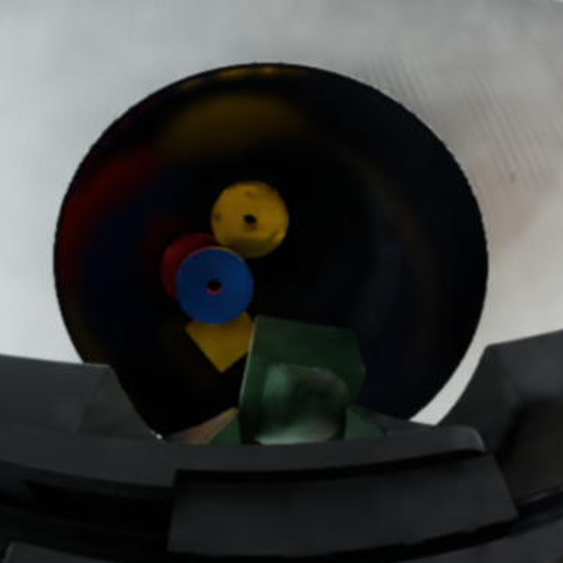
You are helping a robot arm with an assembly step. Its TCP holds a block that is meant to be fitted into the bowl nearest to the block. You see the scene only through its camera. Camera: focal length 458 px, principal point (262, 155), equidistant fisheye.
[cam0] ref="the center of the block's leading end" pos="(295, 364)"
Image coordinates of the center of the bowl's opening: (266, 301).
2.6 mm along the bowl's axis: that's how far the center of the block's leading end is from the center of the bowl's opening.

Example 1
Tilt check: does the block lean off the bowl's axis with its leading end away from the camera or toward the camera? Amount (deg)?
Away, 0.8°
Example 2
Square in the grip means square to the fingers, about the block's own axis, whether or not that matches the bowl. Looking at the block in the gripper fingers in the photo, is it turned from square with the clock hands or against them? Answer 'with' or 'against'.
with
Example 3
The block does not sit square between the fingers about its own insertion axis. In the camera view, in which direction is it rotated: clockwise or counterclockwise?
Clockwise
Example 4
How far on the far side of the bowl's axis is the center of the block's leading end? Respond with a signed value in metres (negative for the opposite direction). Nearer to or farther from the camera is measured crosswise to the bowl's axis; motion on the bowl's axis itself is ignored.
+0.026
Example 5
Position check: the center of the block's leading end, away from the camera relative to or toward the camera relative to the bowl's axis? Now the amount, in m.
Away, 0.026 m
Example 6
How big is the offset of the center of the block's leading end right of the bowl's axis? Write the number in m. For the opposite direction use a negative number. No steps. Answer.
+0.012
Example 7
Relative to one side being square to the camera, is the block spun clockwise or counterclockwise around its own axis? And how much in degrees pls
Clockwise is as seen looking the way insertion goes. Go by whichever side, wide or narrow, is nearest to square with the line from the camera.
Clockwise, 12.3°
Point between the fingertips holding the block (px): (289, 416)
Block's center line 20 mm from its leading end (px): (296, 393)
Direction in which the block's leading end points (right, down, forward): [0.05, -0.10, 0.99]
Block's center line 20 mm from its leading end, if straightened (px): (296, 394)
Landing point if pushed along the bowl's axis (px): (295, 360)
